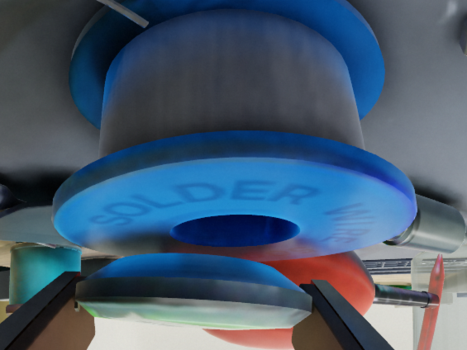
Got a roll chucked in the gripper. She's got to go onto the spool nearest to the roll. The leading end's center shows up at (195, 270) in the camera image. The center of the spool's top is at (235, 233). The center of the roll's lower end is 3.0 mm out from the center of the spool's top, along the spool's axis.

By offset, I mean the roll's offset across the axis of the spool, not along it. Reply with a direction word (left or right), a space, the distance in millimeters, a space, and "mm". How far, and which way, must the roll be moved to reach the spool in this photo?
right 7.4 mm
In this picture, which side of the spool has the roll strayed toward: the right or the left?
It has strayed toward the left.
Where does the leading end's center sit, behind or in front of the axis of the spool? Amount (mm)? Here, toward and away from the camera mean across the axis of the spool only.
Behind, 18.8 mm
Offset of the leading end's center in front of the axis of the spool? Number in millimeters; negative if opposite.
-18.8
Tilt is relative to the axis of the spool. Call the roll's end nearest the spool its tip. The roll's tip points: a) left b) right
b
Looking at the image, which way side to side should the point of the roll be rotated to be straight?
Left
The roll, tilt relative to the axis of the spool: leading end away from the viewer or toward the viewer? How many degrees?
Away, 1°
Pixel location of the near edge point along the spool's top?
(252, 154)
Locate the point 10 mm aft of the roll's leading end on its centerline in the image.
(192, 317)
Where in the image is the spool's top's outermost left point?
(65, 240)
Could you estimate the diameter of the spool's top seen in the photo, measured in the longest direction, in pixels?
366 px
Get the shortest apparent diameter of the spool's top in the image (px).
108 px
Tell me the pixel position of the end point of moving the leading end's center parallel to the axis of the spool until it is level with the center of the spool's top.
(195, 255)
